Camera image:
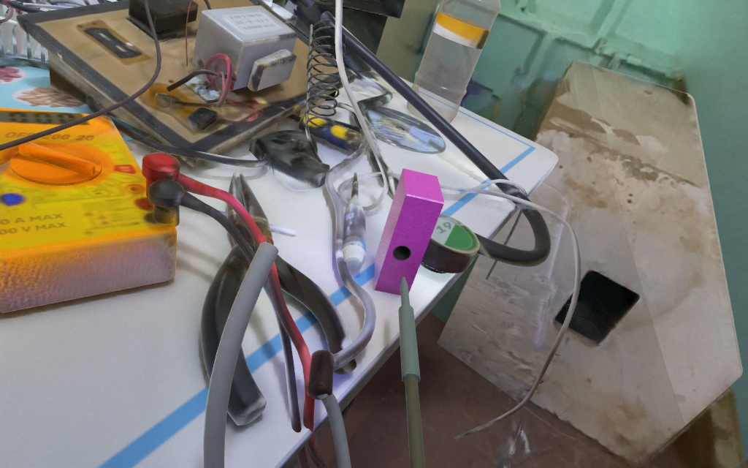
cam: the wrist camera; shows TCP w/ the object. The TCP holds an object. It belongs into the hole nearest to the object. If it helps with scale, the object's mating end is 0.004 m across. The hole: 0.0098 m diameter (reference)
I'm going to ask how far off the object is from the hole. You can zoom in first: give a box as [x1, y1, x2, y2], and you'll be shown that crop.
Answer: [350, 230, 450, 330]
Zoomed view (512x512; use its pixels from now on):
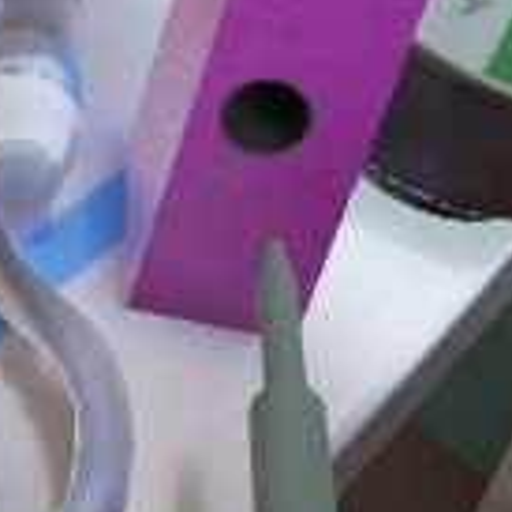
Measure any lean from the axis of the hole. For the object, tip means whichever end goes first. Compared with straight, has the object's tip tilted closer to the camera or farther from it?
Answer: Farther from the camera.
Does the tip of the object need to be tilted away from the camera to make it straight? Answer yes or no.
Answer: no
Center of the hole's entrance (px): (265, 117)
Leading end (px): (274, 242)
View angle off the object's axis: 36.0°
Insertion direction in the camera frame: [0.00, -0.55, 0.84]
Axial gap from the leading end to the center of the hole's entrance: 22.2 mm
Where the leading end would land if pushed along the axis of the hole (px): (263, 117)
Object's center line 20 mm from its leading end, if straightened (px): (285, 373)
